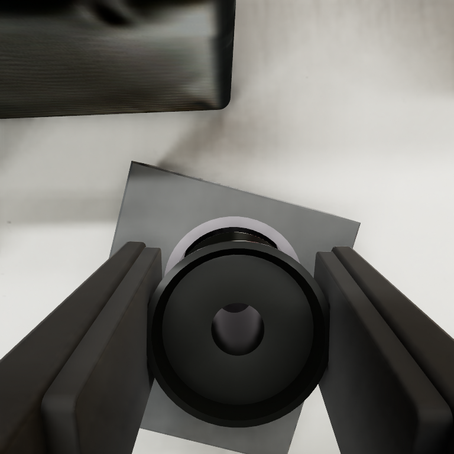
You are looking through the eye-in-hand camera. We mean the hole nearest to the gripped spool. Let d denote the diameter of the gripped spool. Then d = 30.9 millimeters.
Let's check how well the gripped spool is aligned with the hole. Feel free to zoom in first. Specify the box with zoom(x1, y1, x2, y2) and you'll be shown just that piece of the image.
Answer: zoom(160, 160, 410, 410)
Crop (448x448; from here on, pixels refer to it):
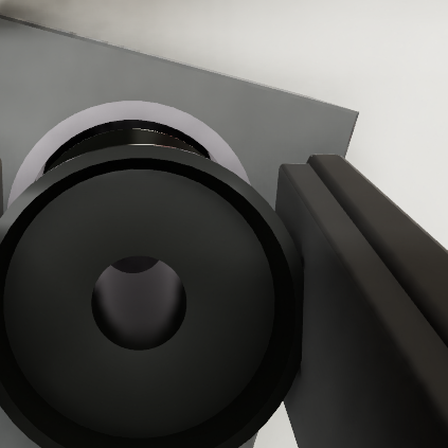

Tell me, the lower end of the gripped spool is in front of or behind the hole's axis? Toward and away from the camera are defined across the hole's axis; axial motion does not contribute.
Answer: Behind

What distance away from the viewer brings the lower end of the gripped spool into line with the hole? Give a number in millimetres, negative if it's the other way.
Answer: -1

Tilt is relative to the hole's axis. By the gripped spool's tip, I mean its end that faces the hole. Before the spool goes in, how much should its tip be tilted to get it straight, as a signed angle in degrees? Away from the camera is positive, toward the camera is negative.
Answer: -5°
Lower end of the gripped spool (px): [132, 236]
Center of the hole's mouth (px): [131, 225]
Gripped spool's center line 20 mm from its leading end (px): [136, 272]
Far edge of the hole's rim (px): [139, 326]
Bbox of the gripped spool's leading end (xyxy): [24, 128, 239, 342]
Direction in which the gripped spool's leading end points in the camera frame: [0.00, -0.03, 1.00]
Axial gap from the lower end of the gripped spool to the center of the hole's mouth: 3 mm
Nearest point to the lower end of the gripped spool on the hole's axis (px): [131, 231]
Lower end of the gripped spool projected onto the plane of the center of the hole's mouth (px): [131, 230]
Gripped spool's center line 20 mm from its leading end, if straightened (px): [136, 289]
